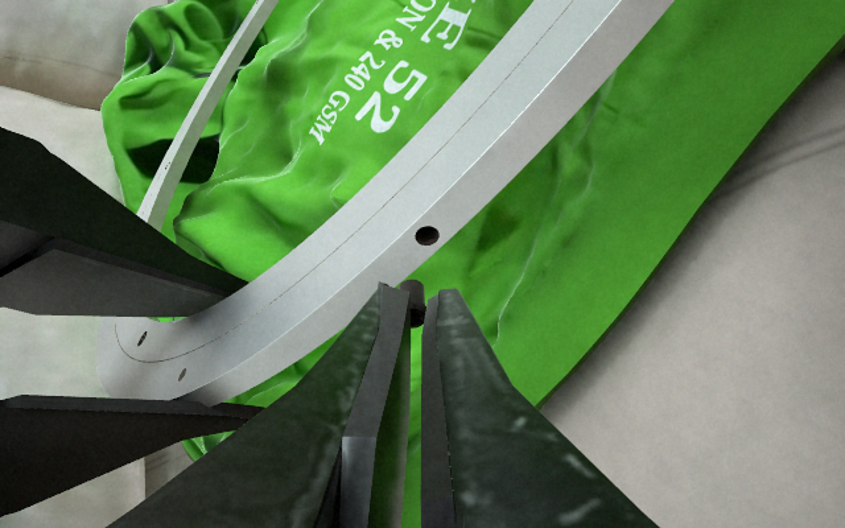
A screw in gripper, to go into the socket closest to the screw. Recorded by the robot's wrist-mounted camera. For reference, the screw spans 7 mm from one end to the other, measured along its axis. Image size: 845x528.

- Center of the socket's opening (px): (427, 235)
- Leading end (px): (411, 289)
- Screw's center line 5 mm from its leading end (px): (412, 309)
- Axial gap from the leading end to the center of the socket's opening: 16.7 mm
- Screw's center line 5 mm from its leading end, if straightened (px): (413, 309)

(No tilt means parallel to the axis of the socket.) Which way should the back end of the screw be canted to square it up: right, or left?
It should be canted right.

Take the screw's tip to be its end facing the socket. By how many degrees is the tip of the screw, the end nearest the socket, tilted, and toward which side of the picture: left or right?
3° to the right

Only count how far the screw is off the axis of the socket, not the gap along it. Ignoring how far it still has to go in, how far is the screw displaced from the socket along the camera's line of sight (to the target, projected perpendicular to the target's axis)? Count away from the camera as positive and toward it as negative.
-2.2 mm

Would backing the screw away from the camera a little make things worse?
No
